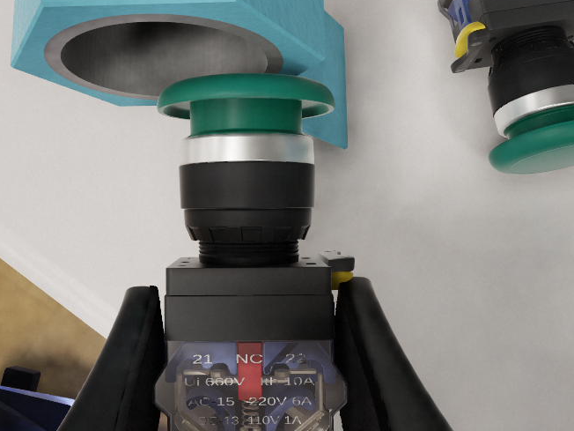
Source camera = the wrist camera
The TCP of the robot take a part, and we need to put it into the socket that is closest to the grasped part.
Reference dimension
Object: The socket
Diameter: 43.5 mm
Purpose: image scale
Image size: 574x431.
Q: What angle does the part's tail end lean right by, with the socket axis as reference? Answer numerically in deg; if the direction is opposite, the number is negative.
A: 1
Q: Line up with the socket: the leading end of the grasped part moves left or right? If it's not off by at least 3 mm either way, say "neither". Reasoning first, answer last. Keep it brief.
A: Leading end at [245, 84], socket at [165, 64]
Gap along the axis ≈ 3.5 mm
Pushed straight in, it lands at [245, 68]
Its miss has a component of 79.7 px right
Scale that way ≈ 4.64 px/mm
Offset = 79.7 / 4.64 = 17.2 mm
Answer: left
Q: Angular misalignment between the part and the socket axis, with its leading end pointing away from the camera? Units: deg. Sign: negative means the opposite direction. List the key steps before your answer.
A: If it were straight, the part would be seen about 71° from end-on
It's seen about 80° from end-on
Its tail end leans 80 - 71 = 9° away from the camera, so its leading end points towards the camera
Answer: -9
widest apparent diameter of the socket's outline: 207 px
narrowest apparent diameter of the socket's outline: 74 px
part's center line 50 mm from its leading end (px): [247, 317]
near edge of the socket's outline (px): [158, 21]
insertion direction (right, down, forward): [0.00, -0.98, 0.20]
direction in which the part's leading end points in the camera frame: [-0.01, -1.00, 0.04]
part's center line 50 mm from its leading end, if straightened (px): [246, 320]
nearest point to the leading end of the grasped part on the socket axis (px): [165, 80]
